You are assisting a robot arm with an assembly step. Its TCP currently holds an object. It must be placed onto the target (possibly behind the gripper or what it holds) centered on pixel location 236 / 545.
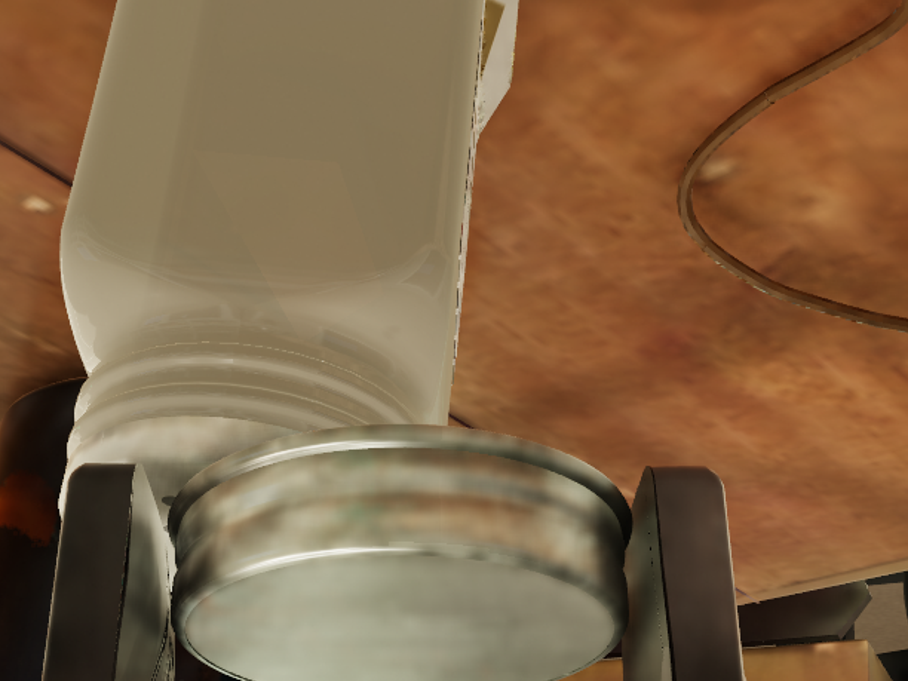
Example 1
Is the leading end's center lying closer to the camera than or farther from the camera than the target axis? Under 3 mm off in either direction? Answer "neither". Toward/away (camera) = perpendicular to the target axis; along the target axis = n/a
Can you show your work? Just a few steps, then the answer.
Leading end at [398, 529], target at [236, 545]
Gap along the axis ≈ 3.1 mm
Pushed straight on, it lands at [402, 500]
Its miss has a component of 68.2 px closer to the camera
Scale that way ≈ 4.0 px/mm
Offset = 68.2 / 4.0 = 17.0 mm
So: Closer
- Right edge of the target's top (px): [414, 571]
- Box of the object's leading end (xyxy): [167, 419, 632, 610]
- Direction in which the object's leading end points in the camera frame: [0.01, -0.91, 0.40]
